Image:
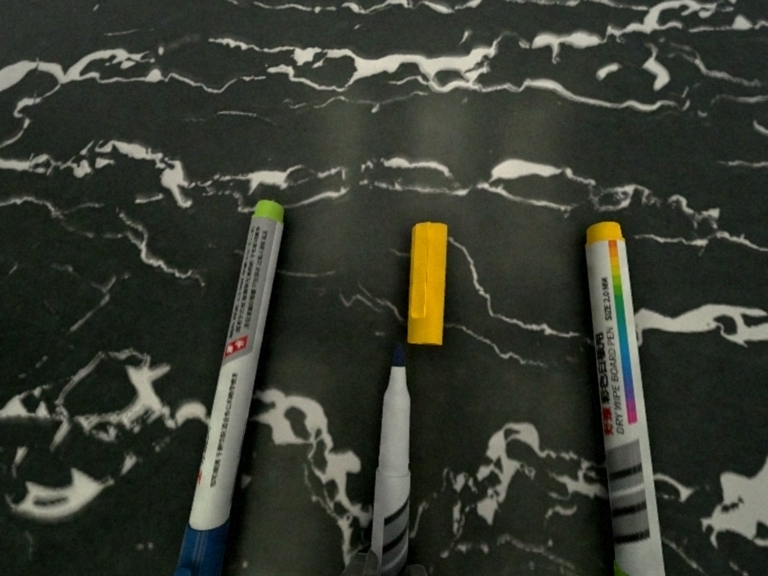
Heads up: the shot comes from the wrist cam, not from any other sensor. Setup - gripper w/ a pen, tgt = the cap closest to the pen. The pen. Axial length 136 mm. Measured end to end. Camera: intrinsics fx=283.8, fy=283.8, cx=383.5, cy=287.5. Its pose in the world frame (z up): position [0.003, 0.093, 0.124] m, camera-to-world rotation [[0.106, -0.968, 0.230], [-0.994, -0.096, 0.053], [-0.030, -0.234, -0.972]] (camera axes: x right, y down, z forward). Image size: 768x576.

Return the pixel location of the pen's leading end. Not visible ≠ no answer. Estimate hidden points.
(399, 342)

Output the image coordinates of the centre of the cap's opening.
(424, 343)

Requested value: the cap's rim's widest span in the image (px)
29 px

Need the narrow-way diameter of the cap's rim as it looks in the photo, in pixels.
1 px

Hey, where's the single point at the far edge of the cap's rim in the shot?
(423, 343)

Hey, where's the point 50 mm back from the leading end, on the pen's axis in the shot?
(390, 521)

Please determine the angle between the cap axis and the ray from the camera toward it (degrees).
87°

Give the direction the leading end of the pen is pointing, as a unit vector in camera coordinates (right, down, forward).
[0.06, -0.97, 0.22]

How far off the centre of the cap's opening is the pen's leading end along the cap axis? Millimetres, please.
0.4 mm

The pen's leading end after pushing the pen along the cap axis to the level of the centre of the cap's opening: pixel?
(399, 341)

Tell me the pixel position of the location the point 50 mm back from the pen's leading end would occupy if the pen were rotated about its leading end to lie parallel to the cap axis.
(388, 522)

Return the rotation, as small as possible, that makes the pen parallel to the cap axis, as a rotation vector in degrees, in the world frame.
[0, 0, -1]

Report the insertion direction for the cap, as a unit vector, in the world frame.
[1.00, 0.03, 0.01]

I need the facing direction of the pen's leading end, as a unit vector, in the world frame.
[1.00, 0.04, 0.01]

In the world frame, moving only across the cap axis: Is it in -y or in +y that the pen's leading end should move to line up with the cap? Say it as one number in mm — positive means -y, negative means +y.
7.9
